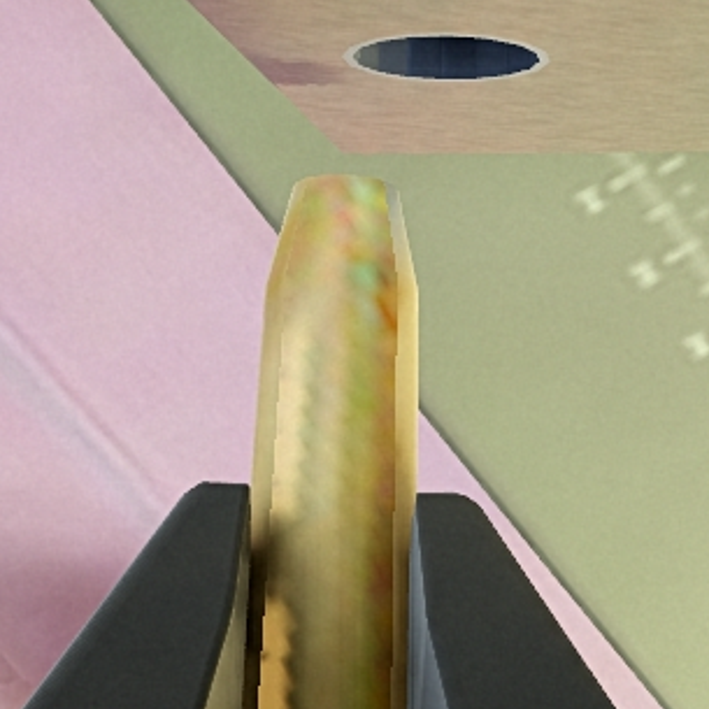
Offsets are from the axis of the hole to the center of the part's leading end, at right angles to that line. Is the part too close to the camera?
No.
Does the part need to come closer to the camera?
Yes.
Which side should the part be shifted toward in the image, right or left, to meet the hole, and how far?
Right, 5.5 mm
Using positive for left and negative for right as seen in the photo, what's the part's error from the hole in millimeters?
+5.5 mm
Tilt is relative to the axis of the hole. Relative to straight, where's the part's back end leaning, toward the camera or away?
It's leaning toward the camera.
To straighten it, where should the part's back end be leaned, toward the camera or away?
It should be leaned away from the camera.
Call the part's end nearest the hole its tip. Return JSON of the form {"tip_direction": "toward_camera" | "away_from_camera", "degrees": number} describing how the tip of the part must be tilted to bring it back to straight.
{"tip_direction": "toward_camera", "degrees": 6.1}
